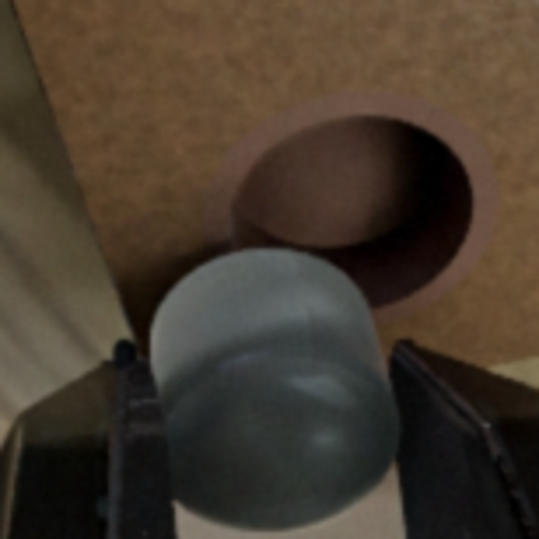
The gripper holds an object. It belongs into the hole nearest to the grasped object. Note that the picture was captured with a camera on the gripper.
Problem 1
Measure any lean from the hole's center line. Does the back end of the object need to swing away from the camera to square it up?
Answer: Yes

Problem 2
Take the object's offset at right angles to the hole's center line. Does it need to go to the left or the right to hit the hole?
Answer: right

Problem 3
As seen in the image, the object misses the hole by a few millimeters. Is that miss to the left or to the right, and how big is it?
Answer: To the left, 10.5 mm

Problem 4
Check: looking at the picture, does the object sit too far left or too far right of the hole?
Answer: Too far left

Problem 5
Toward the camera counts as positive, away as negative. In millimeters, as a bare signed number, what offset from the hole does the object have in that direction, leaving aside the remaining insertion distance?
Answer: -9.6
